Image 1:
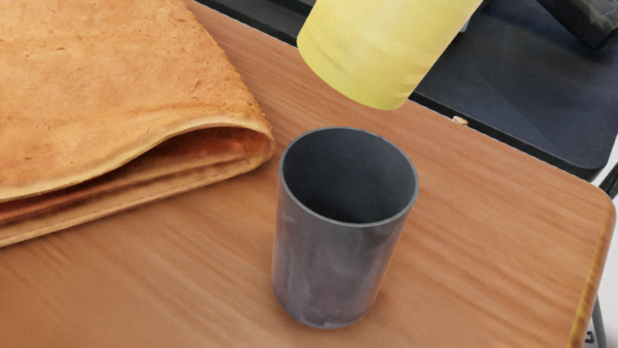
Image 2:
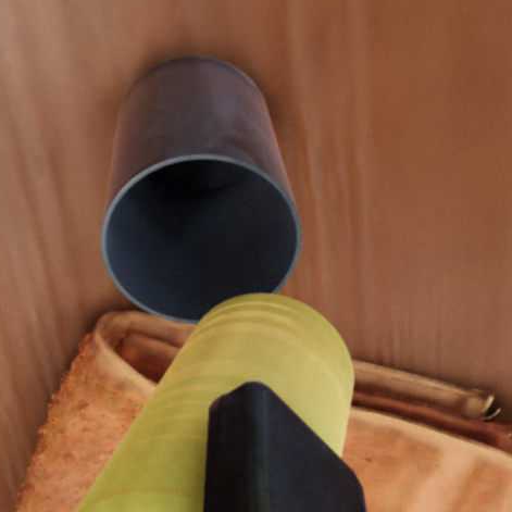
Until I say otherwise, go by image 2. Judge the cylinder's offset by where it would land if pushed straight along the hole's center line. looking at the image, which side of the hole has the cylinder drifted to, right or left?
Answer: right
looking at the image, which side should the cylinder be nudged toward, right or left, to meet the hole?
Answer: left
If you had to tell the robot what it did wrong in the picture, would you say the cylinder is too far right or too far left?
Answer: I'd say it's too far right.
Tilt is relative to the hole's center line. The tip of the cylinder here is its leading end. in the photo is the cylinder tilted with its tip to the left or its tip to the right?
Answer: right
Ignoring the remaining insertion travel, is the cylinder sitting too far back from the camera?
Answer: Yes.
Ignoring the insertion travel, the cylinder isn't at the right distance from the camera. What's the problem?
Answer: It's too far from the camera.
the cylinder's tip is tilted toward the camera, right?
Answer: no
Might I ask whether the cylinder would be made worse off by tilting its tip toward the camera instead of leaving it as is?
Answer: No
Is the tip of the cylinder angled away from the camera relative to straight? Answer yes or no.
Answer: yes
